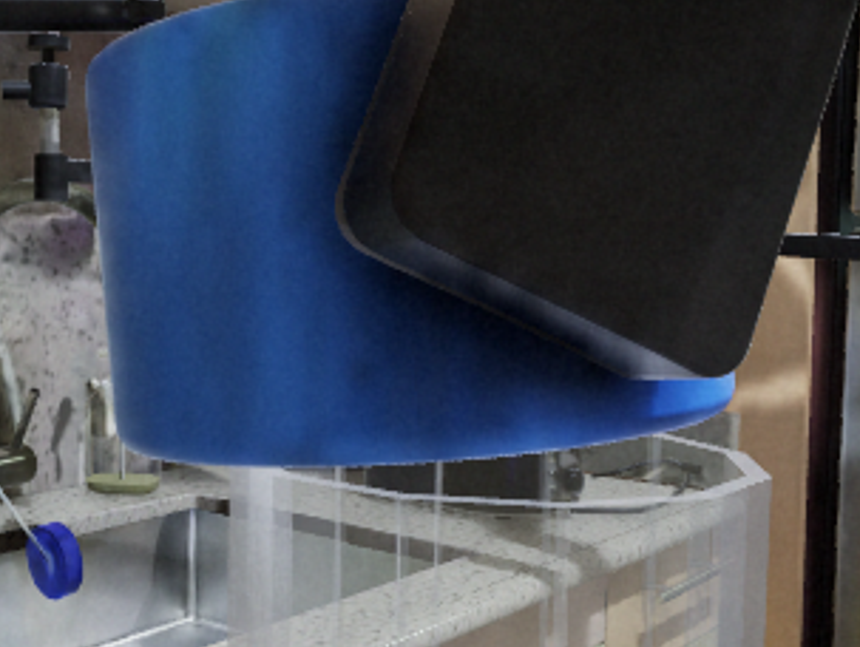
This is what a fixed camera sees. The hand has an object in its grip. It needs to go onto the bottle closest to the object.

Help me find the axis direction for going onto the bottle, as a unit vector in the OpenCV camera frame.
[-0.01, 1.00, 0.07]
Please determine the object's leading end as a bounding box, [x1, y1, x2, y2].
[119, 388, 734, 478]
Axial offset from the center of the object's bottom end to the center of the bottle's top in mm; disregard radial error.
1.8 mm
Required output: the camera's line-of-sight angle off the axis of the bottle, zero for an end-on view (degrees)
81
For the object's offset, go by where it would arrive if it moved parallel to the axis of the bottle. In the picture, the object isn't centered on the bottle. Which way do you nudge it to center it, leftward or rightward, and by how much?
Rightward, 5.0 mm
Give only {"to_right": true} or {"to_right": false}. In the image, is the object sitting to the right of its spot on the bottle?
{"to_right": false}
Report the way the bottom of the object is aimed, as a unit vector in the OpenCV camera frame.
[0.09, 1.00, 0.04]
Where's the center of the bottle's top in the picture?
x=487, y=452
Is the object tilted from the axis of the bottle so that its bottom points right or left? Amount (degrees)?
6° right
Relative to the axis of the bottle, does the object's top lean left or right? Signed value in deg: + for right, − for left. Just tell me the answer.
-6
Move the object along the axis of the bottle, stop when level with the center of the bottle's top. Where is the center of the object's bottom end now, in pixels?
x=416, y=450
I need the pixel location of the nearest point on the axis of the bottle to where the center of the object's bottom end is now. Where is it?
x=488, y=426
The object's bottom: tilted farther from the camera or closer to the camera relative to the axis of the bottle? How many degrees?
1° closer
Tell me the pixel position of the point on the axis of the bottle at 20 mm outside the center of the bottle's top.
x=495, y=164
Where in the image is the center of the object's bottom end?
x=416, y=424
